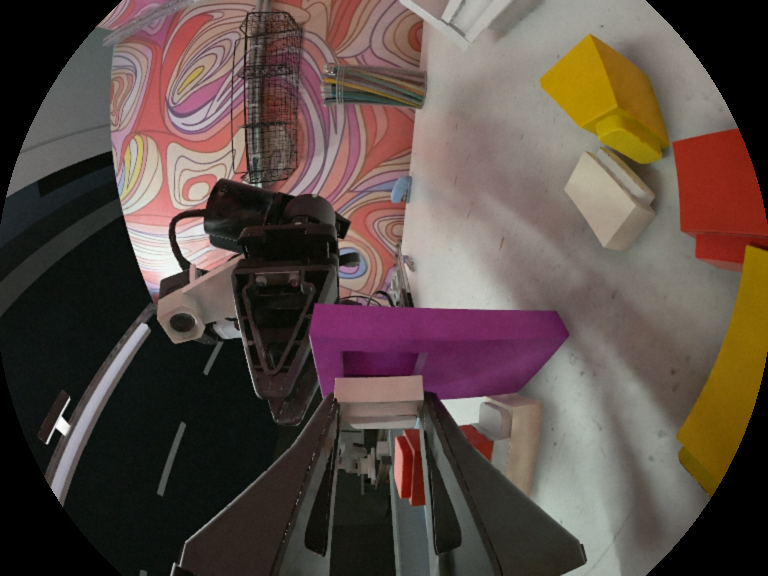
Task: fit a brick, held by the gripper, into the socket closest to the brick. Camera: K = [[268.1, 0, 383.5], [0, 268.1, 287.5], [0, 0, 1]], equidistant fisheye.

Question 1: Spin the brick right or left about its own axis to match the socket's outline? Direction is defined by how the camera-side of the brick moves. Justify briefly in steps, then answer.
Across its leading end, its midline runs from (343, 390) to (420, 388)
Matched to the socket, that would run from (343, 388) to (419, 390)
So it's rolled about 10° left
Final answer: right
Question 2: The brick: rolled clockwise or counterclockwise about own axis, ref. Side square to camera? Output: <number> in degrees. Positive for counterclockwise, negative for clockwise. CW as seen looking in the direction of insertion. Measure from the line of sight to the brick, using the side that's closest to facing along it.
4
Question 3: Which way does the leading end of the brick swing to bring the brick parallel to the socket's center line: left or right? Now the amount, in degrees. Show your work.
Leading end at (381, 390)
10 mm back along its center line: (381, 413)
If it were straight, that would be at (382, 412)
The difference has a component of 0.6 px left
At about 2.53 px/mm, that's 0.6 / 2.53 = 0.2 mm
Its rear end leans asin(0.2 / 10) = 1° that way, so its leading end points right
Final answer: 1 degree left
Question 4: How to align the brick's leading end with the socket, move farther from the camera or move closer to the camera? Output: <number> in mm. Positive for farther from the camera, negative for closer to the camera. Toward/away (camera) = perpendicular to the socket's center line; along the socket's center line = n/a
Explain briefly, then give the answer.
Leading end at (381, 390), socket at (381, 373)
Gap along the axis ≈ 6.2 mm
Pushed straight in, it lands at (381, 377)
Its miss has a component of 3.3 px farther from the camera
Scale that way ≈ 1.12 px/mm
Offset = 3.3 / 1.12 = 2.9 mm
Final answer: -2.9
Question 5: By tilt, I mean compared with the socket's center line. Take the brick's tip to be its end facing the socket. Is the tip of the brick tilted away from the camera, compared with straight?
No
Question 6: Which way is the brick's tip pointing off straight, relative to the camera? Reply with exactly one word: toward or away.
toward
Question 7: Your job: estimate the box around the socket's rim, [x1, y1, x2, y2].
[340, 350, 428, 390]
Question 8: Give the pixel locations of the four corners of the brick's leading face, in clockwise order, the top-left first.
(335, 377), (422, 374), (418, 398), (350, 400)
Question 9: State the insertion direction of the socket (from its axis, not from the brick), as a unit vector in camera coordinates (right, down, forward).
[-0.03, -0.68, 0.74]
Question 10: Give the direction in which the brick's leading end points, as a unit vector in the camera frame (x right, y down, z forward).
[-0.01, -0.77, 0.64]
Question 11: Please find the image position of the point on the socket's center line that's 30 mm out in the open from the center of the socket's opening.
(383, 443)
